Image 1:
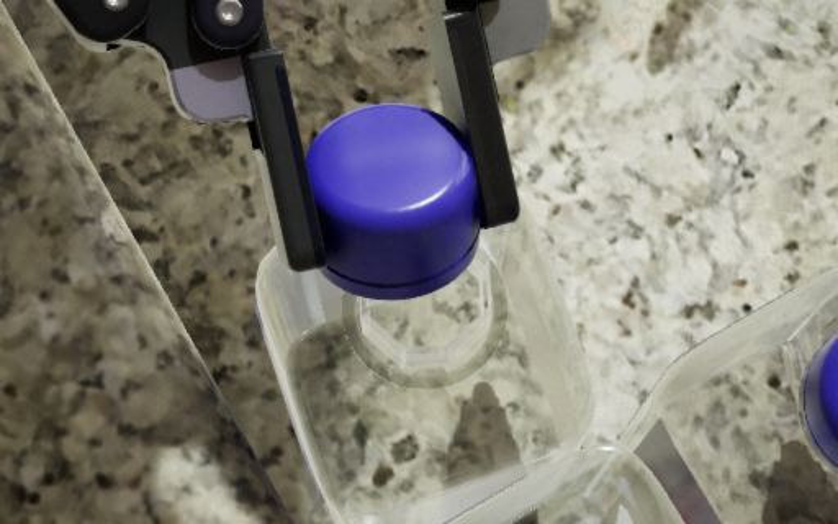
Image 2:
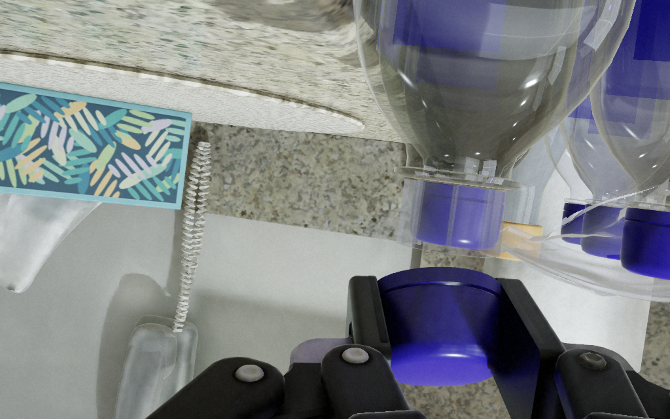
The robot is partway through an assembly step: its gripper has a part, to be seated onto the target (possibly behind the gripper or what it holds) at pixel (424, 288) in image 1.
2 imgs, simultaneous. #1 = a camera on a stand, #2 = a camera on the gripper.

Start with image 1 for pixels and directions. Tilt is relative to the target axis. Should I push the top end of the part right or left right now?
Right

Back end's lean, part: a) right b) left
b

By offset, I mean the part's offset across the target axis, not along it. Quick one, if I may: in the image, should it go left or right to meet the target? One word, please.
right

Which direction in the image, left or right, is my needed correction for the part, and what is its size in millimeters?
Right, 5.4 mm

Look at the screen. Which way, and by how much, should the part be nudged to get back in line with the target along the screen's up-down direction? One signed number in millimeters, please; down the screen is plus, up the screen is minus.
+7.7 mm

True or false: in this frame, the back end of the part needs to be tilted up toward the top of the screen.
False

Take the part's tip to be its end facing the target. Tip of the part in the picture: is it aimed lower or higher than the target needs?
lower
